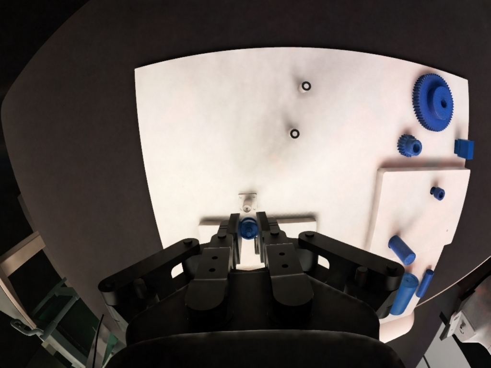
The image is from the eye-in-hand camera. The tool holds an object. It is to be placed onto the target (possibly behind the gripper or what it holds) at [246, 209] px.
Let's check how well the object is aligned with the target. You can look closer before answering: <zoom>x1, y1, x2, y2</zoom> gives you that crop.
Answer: <zoom>210, 190, 310, 290</zoom>
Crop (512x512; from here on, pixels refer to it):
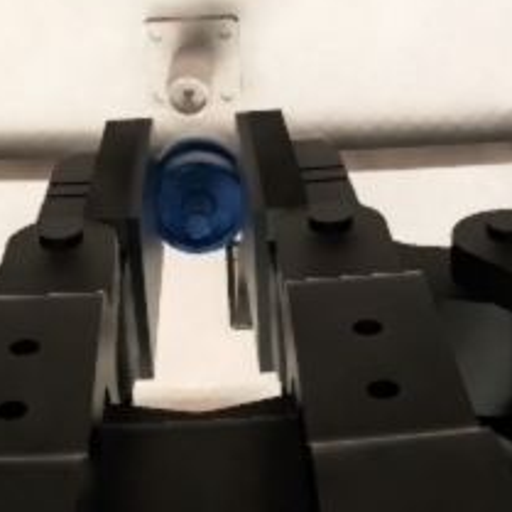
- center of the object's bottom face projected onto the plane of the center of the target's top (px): (205, 110)
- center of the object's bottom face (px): (198, 179)
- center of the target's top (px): (188, 98)
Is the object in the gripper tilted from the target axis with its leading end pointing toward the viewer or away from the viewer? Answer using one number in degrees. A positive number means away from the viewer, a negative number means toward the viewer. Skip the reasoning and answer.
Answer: 14
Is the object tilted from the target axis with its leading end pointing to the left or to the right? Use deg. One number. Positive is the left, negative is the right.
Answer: 1
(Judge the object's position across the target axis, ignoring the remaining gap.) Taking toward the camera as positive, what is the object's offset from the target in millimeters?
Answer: -1.9 mm
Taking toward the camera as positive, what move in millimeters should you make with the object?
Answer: 1.9 mm
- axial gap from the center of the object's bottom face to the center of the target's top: 24.5 mm
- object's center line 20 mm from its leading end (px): (199, 219)
